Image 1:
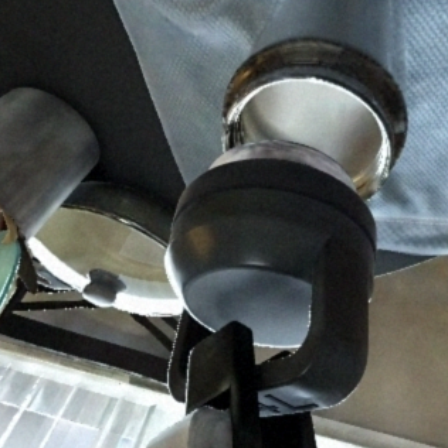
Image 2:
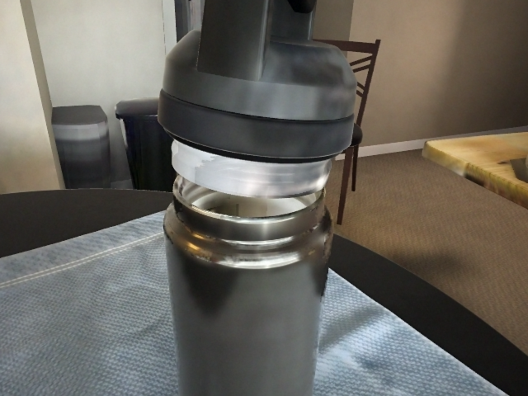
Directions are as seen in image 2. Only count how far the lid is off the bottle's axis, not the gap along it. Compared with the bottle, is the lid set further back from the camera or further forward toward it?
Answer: Further forward

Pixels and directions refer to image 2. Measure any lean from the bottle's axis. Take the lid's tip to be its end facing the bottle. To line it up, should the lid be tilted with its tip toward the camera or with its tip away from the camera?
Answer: Tilt it 2.0° with its tip away from the camera.

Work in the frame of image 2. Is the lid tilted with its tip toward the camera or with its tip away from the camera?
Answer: It's tilted 2.0° with its tip toward the camera.

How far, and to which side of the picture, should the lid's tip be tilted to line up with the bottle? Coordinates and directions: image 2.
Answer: 5.1° to the right
